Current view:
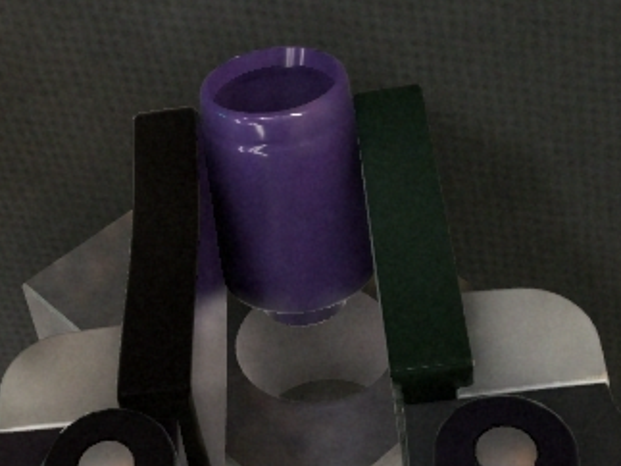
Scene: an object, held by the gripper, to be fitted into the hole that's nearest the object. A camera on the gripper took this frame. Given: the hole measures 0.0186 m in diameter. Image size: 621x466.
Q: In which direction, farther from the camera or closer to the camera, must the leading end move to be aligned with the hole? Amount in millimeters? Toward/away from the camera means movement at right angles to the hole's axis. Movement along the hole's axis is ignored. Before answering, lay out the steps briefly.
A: Leading end at (304, 302), hole at (315, 340)
Gap along the axis ≈ 3.7 mm
Pushed straight in, it lands at (307, 323)
Its miss has a component of 17.9 px farther from the camera
Scale that way ≈ 6.38 px/mm
Offset = 17.9 / 6.38 = 2.8 mm
Answer: 2.8 mm closer
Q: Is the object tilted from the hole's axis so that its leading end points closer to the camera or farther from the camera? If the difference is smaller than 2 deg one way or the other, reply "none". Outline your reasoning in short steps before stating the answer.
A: Leading end at (304, 302)
20 mm back along its center line: (283, 156)
If it were straight, that would be at (287, 173)
The difference has a component of 18.4 px farther from the camera
At about 6.06 px/mm, that's 18.4 / 6.06 = 3.0 mm
Its tail end leans asin(3.0 / 20) = 9° that way, so its leading end points closer to the camera
Answer: closer
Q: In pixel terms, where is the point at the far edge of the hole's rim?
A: (307, 283)
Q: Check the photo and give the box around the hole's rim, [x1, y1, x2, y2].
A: [235, 283, 396, 403]
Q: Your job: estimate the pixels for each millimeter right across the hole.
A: 8.7
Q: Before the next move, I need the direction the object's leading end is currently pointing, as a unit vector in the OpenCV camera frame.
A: [0.18, 0.84, 0.51]
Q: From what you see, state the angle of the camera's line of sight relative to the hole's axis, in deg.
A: 42
